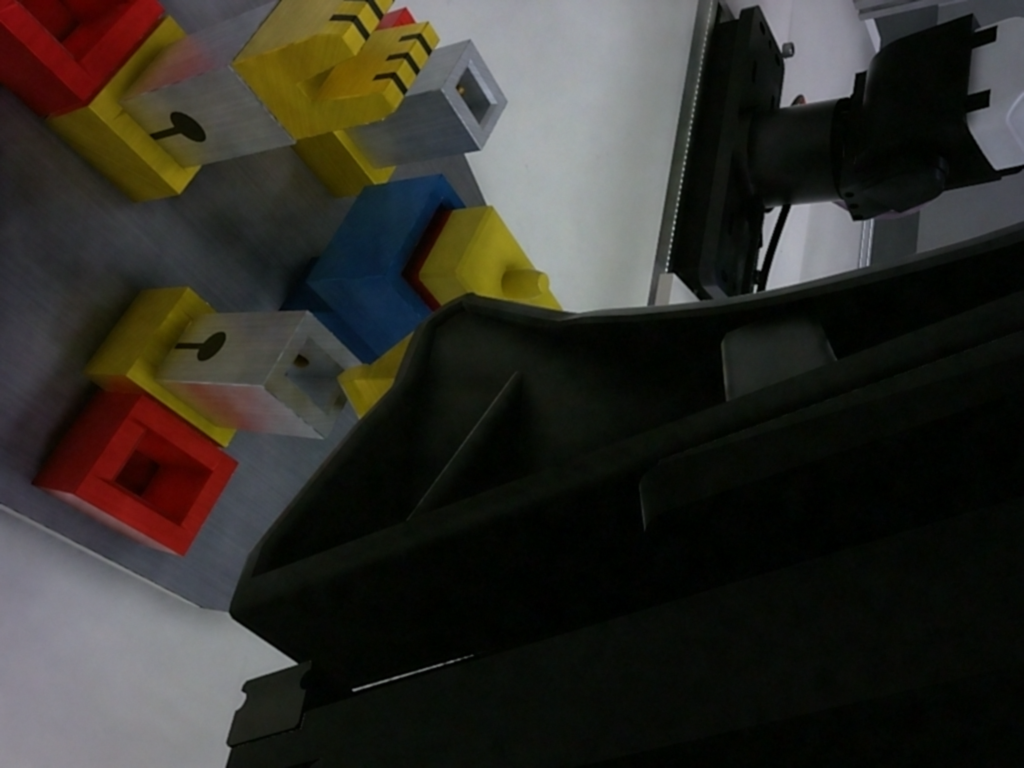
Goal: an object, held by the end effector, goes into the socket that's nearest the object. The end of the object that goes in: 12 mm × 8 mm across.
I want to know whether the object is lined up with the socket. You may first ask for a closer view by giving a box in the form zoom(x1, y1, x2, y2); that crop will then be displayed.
zoom(260, 280, 440, 460)
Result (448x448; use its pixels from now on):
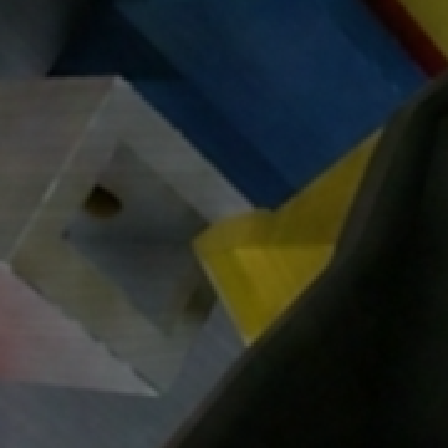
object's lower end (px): x=233, y=283
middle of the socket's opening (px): x=143, y=238
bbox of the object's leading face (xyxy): [183, 214, 281, 352]
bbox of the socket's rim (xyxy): [63, 145, 217, 329]
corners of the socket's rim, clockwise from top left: x=119, y=145, x=217, y=237, x=166, y=329, x=63, y=239
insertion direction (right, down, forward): [-0.80, -0.03, 0.59]
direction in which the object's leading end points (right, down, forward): [-0.73, -0.01, 0.68]
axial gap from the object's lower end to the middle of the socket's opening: 3.3 mm
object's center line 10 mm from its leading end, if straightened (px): x=308, y=288
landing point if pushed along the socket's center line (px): x=209, y=282
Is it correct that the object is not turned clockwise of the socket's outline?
No
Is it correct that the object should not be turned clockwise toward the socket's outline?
Yes
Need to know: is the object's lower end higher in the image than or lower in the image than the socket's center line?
lower
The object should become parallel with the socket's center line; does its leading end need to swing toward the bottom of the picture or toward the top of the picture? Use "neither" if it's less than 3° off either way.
neither
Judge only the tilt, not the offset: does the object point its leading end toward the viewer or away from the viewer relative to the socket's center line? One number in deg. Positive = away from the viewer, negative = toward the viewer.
+7
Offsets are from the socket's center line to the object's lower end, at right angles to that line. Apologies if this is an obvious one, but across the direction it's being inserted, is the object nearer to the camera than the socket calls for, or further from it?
further
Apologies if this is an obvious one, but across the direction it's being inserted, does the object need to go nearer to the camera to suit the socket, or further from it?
nearer
